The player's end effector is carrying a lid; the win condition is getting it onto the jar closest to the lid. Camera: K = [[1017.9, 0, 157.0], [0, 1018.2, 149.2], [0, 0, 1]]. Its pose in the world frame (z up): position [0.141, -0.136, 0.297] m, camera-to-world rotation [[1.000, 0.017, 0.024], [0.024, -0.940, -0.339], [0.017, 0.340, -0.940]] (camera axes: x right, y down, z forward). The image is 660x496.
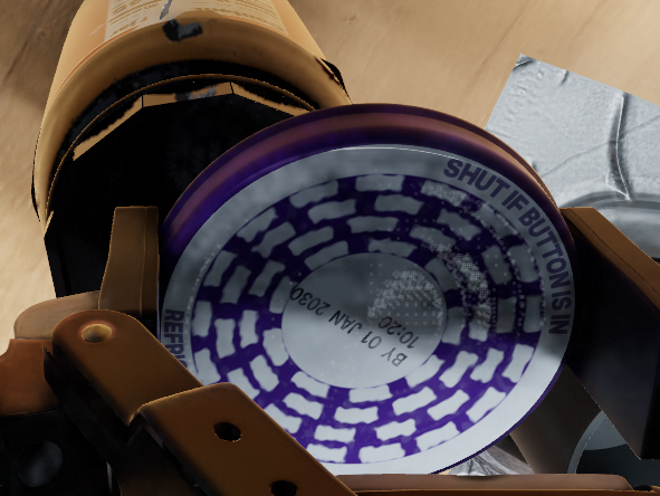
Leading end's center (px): [355, 295]
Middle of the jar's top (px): [210, 253]
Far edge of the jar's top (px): [252, 390]
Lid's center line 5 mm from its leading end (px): [361, 313]
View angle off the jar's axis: 26°
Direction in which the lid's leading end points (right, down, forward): [-0.01, -0.43, 0.90]
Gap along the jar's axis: 2.33 cm
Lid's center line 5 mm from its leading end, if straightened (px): [361, 311]
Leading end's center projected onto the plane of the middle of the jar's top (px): [329, 234]
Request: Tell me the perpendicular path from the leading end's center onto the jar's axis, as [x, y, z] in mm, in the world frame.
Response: [-21.2, -4.2, 0.0]
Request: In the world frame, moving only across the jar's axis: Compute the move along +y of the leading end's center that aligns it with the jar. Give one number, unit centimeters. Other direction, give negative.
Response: -0.42
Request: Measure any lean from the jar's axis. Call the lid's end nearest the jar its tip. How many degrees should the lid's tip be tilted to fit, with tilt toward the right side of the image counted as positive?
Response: -2°
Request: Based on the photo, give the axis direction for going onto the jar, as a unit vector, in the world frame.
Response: [0.00, 0.00, -1.00]
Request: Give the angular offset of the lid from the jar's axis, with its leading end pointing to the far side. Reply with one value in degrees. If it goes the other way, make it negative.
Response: -5
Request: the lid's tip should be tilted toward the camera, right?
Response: no
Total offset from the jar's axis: 2.16 cm
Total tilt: 6°
